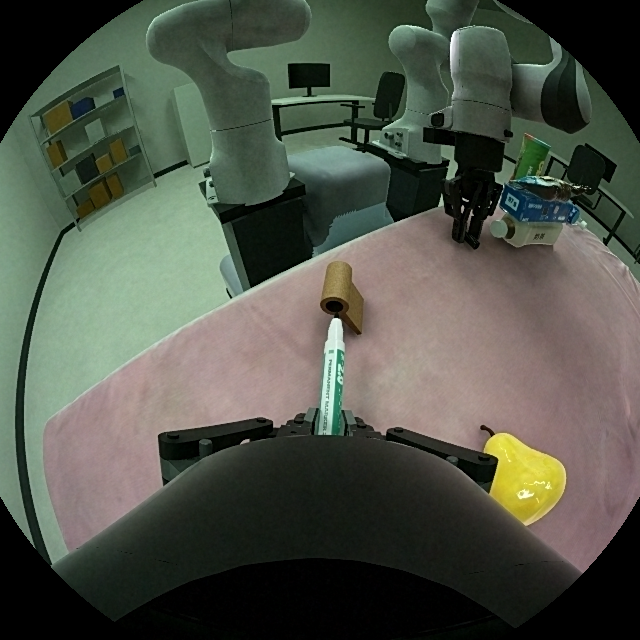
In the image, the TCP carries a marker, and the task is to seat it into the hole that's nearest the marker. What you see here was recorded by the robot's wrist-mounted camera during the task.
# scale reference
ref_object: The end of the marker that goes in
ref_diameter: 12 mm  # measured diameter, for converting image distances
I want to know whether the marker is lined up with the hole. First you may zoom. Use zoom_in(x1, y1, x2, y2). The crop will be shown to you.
zoom_in(300, 260, 400, 360)
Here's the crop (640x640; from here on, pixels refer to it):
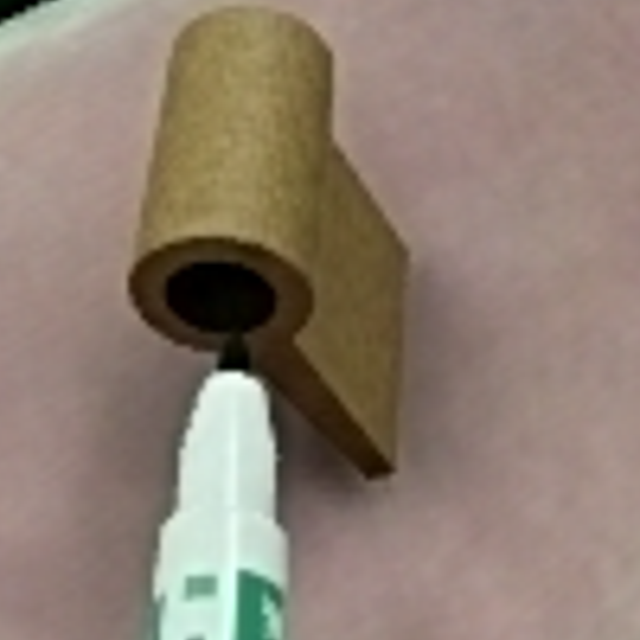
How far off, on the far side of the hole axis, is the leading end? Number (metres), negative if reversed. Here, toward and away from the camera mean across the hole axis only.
-0.0059
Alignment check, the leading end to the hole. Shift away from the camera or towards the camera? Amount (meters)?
Away, 0.0059 m
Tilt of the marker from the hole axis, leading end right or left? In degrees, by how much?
Left, 3°
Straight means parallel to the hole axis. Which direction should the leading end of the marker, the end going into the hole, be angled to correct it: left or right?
right
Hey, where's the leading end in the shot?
(236, 334)
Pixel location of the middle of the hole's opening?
(220, 298)
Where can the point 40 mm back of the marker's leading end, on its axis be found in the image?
(218, 601)
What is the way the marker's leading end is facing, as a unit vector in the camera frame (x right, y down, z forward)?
[0.09, -0.81, 0.58]
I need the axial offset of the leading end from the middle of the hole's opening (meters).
0.0104 m
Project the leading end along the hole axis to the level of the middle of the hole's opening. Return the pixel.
(244, 274)
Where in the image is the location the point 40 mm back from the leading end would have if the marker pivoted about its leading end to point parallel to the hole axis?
(200, 599)
